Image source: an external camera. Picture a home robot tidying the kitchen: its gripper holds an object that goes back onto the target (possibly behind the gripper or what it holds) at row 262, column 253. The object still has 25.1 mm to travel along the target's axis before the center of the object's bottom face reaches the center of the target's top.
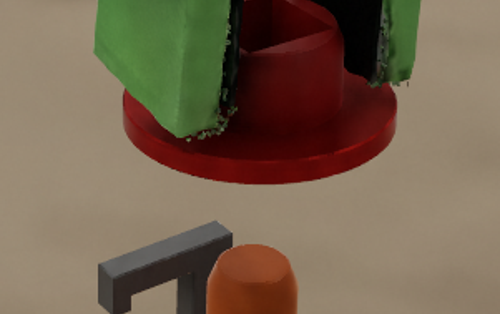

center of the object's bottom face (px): (259, 122)
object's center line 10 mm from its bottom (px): (260, 60)
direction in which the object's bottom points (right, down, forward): [-0.02, 0.85, 0.52]
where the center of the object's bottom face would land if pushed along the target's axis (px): (254, 263)
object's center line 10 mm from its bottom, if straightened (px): (261, 63)
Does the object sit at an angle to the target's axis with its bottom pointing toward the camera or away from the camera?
toward
